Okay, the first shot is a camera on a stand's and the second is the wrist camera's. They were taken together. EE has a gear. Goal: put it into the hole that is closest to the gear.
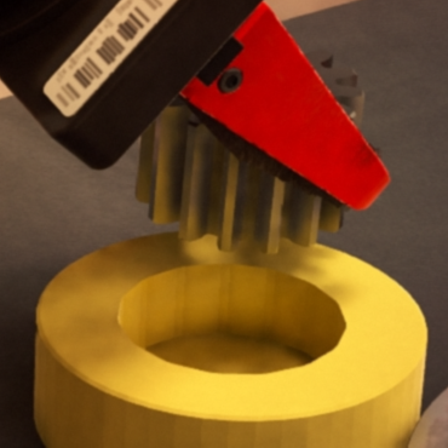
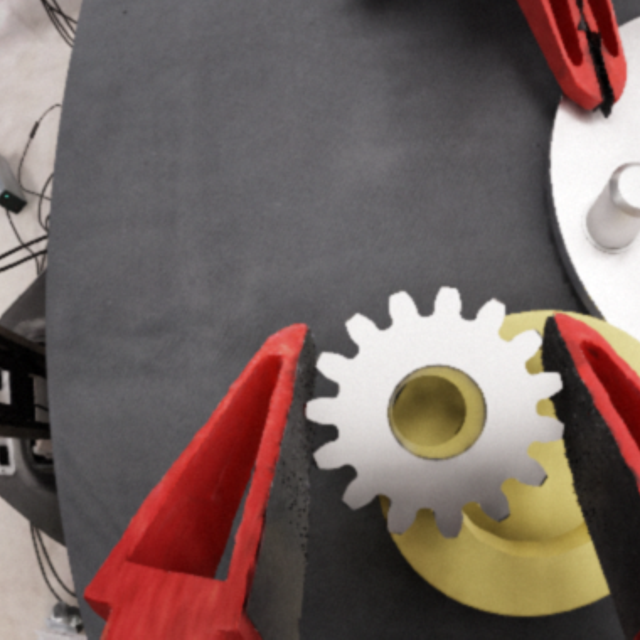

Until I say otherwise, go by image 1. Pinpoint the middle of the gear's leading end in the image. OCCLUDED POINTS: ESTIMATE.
(242, 197)
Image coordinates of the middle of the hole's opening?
(231, 317)
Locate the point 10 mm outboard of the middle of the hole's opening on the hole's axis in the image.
(234, 270)
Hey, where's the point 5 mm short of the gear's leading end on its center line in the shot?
(244, 175)
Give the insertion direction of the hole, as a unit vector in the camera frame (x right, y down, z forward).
[-0.04, 0.89, 0.45]
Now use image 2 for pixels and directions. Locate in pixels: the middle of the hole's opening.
(543, 468)
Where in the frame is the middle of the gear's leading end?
(429, 410)
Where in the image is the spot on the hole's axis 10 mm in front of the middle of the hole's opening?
(552, 473)
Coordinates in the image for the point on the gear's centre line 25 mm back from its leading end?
(437, 412)
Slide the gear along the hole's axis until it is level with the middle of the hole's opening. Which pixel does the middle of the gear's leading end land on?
(430, 410)
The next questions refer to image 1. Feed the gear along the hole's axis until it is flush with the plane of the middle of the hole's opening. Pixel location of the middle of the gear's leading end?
(239, 247)
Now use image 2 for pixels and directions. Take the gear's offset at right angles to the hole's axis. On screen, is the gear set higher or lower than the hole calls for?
higher
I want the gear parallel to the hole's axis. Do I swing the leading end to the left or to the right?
Right
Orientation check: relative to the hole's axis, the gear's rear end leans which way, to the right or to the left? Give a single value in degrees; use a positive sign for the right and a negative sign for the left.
5
